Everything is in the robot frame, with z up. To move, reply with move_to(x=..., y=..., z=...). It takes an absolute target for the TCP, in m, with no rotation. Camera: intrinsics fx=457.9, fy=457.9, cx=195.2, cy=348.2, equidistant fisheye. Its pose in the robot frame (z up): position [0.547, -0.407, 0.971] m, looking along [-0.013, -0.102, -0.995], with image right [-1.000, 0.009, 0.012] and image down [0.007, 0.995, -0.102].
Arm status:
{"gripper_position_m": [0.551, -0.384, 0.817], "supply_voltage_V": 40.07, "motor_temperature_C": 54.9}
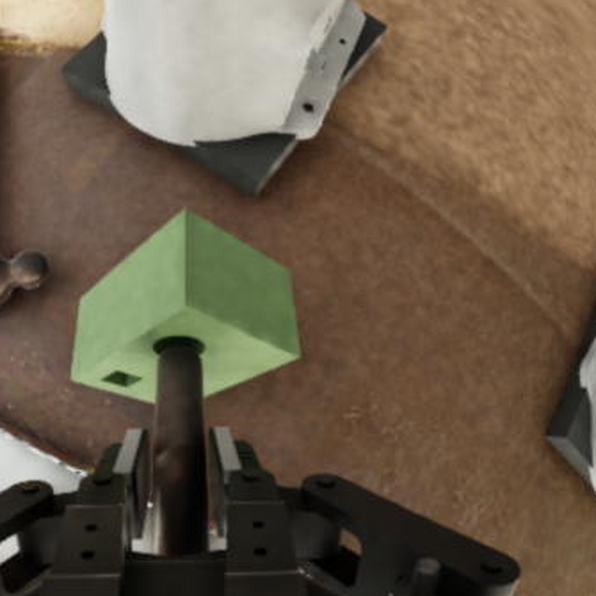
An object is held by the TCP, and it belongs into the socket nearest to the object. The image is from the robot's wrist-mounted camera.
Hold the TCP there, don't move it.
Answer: move_to(x=0.551, y=-0.384, z=0.817)
